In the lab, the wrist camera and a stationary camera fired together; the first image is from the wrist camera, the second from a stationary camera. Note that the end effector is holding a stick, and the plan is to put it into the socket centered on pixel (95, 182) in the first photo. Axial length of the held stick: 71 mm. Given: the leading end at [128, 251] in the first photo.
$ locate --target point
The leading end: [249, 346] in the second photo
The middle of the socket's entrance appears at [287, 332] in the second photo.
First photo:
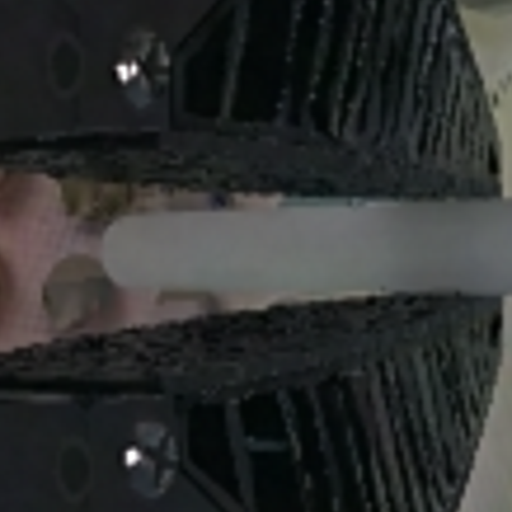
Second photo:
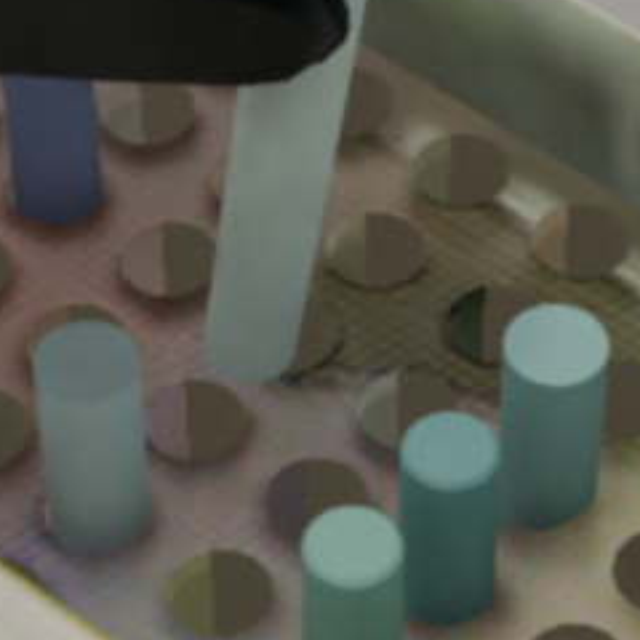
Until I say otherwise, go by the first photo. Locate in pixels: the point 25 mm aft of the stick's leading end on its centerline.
[263, 249]
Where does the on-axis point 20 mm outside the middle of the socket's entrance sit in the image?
[170, 165]
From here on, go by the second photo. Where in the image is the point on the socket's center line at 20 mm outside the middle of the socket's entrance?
[284, 179]
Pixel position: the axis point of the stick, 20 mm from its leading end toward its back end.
[272, 213]
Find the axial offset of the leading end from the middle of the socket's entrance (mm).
7.0 mm
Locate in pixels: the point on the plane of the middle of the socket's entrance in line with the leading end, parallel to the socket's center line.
[250, 398]
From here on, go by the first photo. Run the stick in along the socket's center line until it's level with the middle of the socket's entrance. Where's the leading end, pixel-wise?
[103, 255]
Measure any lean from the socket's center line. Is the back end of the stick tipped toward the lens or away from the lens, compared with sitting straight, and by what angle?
Away from the lens, 9°
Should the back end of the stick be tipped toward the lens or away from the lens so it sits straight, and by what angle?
Toward the lens, 9°
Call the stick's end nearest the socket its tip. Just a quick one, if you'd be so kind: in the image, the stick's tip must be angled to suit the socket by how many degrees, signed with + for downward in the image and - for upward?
+5°
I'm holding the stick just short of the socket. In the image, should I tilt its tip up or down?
Down
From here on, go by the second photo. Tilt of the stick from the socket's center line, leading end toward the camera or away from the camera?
away
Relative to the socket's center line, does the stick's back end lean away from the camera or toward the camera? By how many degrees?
toward, 7 degrees
